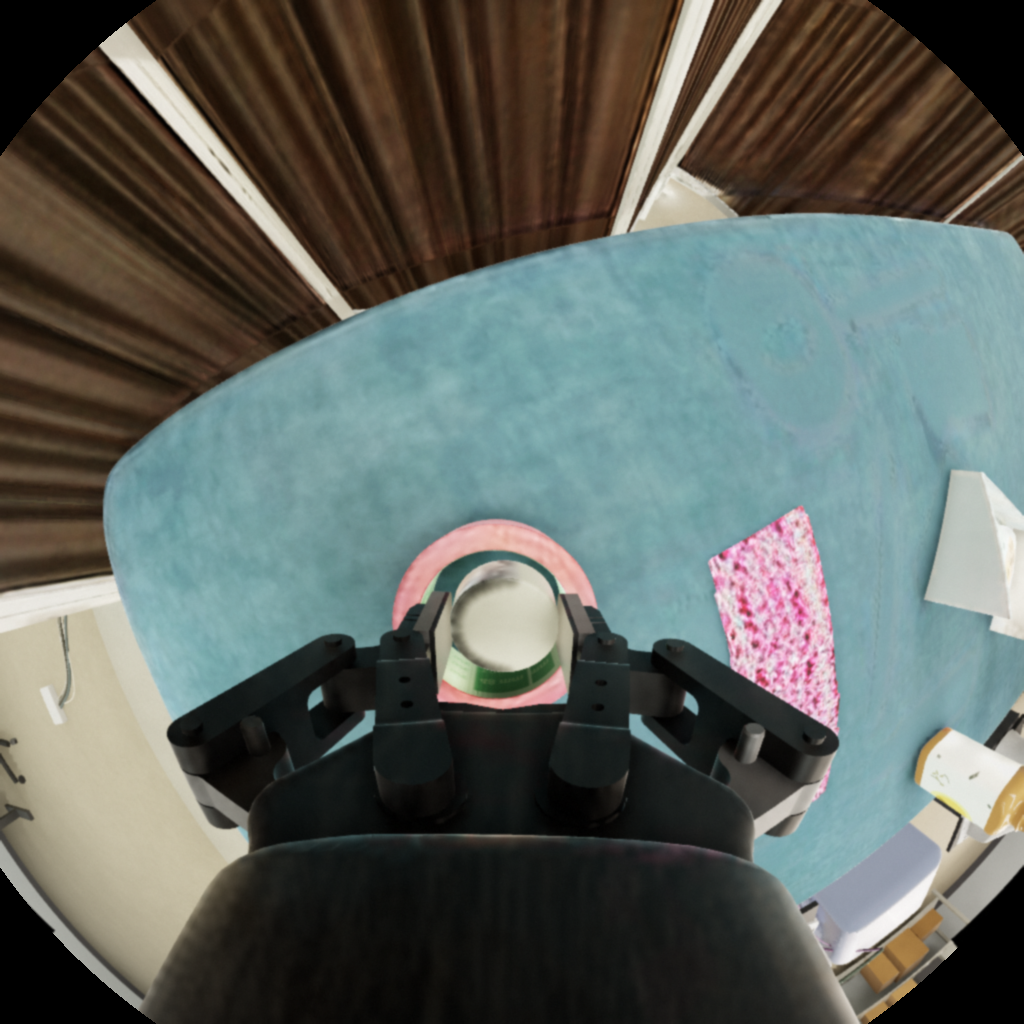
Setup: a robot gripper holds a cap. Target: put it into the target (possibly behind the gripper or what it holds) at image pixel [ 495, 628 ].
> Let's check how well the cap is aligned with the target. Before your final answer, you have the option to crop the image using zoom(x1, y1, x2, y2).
zoom(390, 410, 760, 780)
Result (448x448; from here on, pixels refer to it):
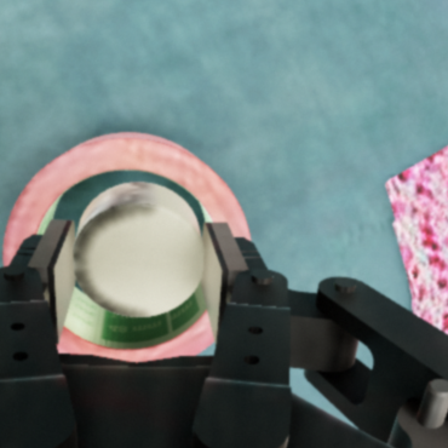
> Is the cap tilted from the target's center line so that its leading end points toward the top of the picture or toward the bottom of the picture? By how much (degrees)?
up, 13 degrees
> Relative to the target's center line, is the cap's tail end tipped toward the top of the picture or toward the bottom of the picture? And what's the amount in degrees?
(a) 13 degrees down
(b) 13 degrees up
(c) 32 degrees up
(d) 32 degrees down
a
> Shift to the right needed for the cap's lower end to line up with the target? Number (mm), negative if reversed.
-4.5
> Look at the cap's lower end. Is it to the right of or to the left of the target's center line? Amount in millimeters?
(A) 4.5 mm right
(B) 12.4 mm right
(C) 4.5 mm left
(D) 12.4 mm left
A
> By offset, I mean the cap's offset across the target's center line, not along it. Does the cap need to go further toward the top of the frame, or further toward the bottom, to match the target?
Further toward the bottom
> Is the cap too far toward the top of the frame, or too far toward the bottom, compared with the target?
Too far toward the top
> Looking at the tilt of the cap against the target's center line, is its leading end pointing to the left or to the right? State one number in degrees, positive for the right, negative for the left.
+1
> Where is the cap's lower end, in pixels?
[138, 237]
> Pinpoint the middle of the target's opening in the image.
[127, 264]
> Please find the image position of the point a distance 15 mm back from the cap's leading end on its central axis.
[138, 259]
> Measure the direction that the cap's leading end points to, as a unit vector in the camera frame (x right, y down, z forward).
[-0.01, -0.25, 0.97]
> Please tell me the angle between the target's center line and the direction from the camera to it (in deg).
17 degrees
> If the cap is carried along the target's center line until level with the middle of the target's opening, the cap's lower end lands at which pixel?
[138, 220]
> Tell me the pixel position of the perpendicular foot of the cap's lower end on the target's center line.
[125, 288]
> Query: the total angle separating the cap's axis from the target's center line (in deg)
13 degrees
